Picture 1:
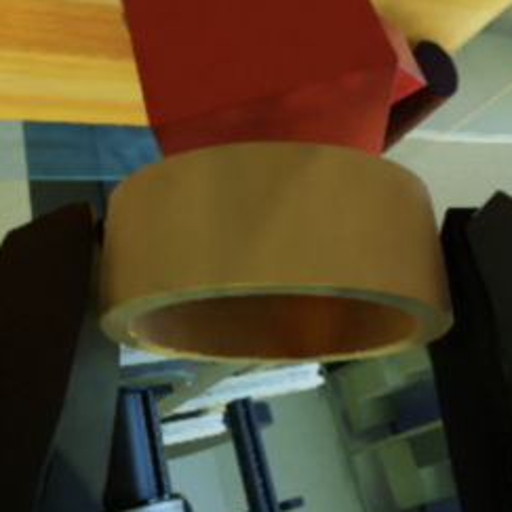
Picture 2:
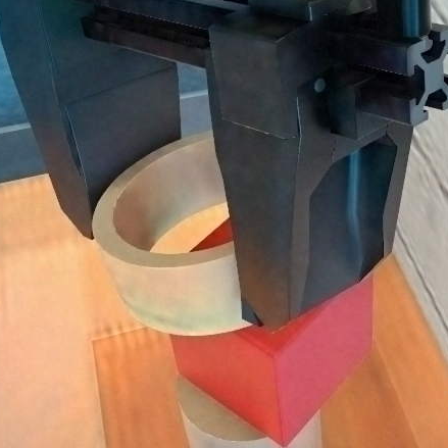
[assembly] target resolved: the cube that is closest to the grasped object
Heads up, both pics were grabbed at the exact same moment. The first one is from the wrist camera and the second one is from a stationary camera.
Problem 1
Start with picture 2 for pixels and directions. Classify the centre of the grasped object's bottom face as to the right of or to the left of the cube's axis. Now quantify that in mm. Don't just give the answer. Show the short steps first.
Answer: Leading end at [230, 254], cube at [266, 265]
Gap along the axis ≈ 5.5 mm
Pushed straight on, it lands at [233, 273]
Its miss has a component of 34.1 px to the left
Scale that way ≈ 5.41 px/mm
Offset = 34.1 / 5.41 = 6.3 mm
Final answer: left, 6.3 mm

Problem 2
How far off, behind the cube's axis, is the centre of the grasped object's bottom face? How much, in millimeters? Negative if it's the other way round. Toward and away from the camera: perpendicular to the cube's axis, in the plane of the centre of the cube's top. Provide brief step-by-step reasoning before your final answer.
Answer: Picture 2: leading end at [230, 254], cube at [266, 265]
Picture 1: leading end at [266, 210], cube at [280, 149]
Let g be the gap along the axis, d the offset away from picture 2's camera, and s the offset to the right in picture 2
s ≈ -6.3 mm
In picture 2 it looks 2.9 mm out along the axis: 0.65 g + 0.76 d + 0.02 s = 2.9
In picture 1 it looks 6.9 mm out along the axis: 0.92 g - 0.3 d - 0.27 s = 6.9
Solving: g = 5.4 mm, d = -0.7 mm
Final answer: -0.7

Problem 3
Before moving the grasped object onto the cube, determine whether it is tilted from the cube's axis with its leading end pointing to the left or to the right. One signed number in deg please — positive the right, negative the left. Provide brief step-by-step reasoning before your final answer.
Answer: Leading end at [230, 254]
10 mm back along its center line: [215, 211]
If it were straight, that would be at [224, 216]
The difference has a component of 8.7 px to the left
At about 5.79 px/mm, that's 8.7 / 5.79 = 1.5 mm
Its back end leans asin(1.5 / 10) = 9° that way, so its leading end points to the right
Final answer: 9

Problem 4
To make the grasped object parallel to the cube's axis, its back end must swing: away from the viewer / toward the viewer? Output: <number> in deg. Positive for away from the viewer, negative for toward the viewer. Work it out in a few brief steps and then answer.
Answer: Leading end at [230, 254]
10 mm back along its center line: [215, 211]
If it were straight, that would be at [224, 216]
The difference has a component of 7.8 px away from the viewer
At about 4.1 px/mm, that's 7.8 / 4.1 = 1.9 mm
Its back end leans asin(1.9 / 10) = 11° that way, so its leading end points toward the viewer
Final answer: -11
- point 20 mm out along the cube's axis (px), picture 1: [334, 306]
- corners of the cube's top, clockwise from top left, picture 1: [147, 128], [403, 58], [381, 164], [186, 218]
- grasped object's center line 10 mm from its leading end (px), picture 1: [270, 289]
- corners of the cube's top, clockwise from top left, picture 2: [153, 278], [259, 188], [376, 253], [275, 358]
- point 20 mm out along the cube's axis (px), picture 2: [258, 190]
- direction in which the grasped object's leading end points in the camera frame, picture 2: [0.19, 0.82, 0.54]
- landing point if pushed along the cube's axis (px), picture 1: [255, 172]
